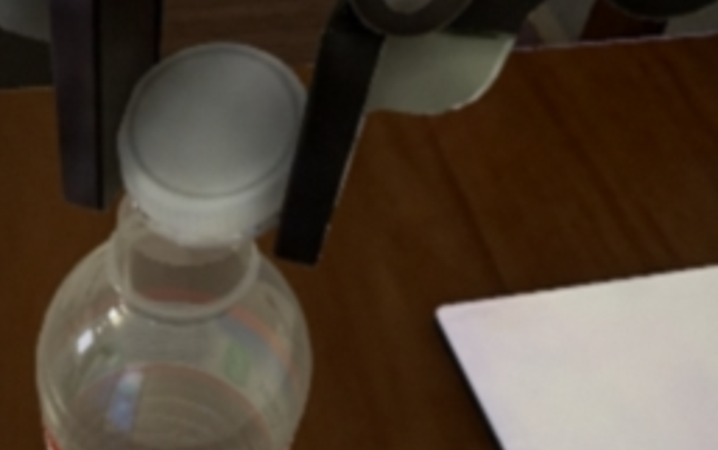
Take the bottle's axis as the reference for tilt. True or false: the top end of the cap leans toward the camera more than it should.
True
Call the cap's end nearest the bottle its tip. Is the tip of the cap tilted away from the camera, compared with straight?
Yes
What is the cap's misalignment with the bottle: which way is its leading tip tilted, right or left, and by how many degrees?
Right, 5 degrees
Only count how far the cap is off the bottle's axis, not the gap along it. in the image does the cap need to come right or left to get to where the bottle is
left
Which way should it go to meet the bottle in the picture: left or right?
Left
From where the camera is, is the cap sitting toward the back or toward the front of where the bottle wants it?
front
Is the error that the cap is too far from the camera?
No
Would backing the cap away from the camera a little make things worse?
No
